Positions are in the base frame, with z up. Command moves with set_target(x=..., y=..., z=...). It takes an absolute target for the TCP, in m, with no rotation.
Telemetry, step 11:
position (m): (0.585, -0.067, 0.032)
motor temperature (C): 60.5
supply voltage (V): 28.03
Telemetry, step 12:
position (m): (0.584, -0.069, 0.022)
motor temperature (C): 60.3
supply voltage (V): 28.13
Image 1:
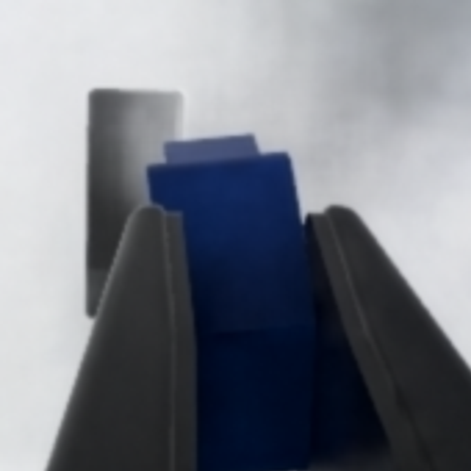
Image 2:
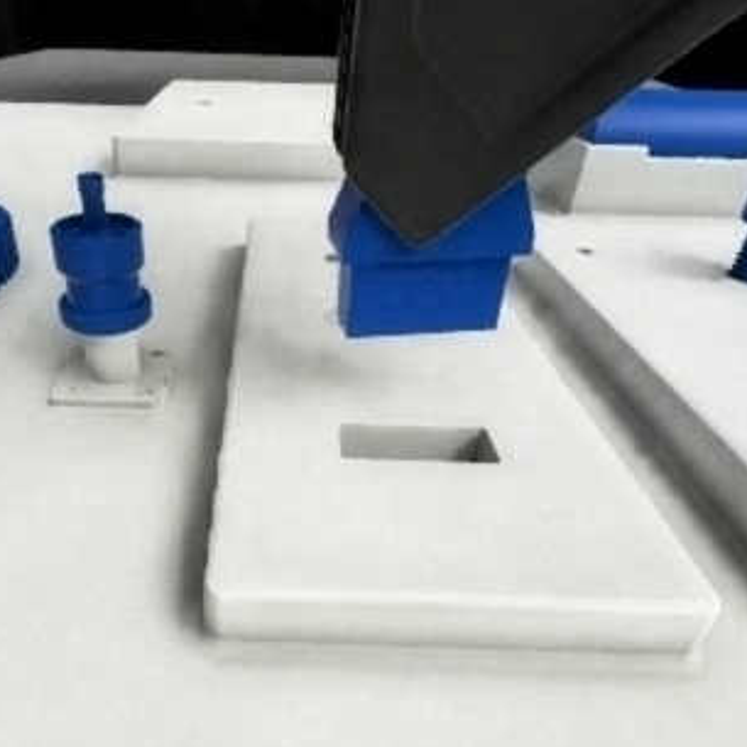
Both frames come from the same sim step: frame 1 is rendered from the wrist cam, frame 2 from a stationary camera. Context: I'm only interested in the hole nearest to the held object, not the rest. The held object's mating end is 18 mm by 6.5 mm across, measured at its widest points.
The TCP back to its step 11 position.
set_target(x=0.585, y=-0.067, z=0.032)
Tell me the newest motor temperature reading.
60.3 C
